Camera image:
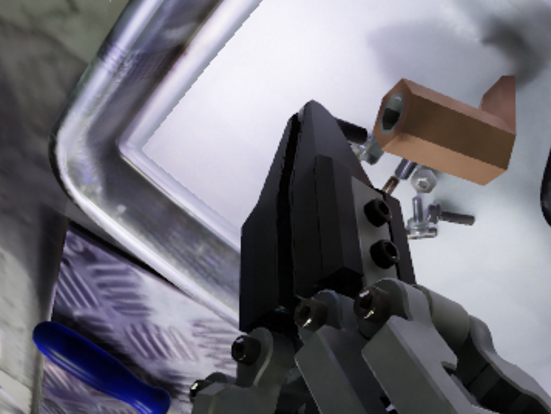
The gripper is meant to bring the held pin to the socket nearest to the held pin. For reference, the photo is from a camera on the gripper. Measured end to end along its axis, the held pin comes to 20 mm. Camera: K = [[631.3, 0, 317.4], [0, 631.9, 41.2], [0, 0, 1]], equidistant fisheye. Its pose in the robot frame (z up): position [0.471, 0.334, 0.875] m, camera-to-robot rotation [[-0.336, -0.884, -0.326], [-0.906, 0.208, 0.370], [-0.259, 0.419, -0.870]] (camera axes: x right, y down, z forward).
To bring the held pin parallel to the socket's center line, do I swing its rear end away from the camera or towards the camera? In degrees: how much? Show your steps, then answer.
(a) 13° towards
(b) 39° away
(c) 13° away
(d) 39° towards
Leading end at (362, 137)
10 mm back along its center line: (333, 125)
If it were straight, that would be at (329, 124)
The difference has a component of 3.0 px towards the camera
At about 1.38 px/mm, that's 3.0 / 1.38 = 2.2 mm
Its rear end leans asin(2.2 / 10) = 13° that way, so its leading end points away from the camera
Answer: c

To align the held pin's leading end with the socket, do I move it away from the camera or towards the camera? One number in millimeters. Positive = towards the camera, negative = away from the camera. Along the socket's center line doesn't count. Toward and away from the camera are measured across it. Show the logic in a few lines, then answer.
Leading end at (362, 137), socket at (391, 113)
Gap along the axis ≈ 3.2 mm
Pushed straight in, it lands at (373, 140)
Its miss has a component of 7.6 px away from the camera
Scale that way ≈ 1.62 px/mm
Offset = 7.6 / 1.62 = 4.7 mm
Answer: 4.7

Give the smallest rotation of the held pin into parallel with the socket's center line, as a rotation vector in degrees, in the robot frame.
[-8, 6, 7]

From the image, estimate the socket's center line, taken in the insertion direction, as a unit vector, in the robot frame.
[-0.72, -0.62, -0.32]

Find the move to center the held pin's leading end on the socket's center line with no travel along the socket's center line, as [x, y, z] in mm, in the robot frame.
[6.5, -7.0, -1.1]

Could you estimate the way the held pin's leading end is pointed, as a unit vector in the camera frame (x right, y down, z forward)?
[0.79, 0.36, 0.49]

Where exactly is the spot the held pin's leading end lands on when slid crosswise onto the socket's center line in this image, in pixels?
(381, 109)
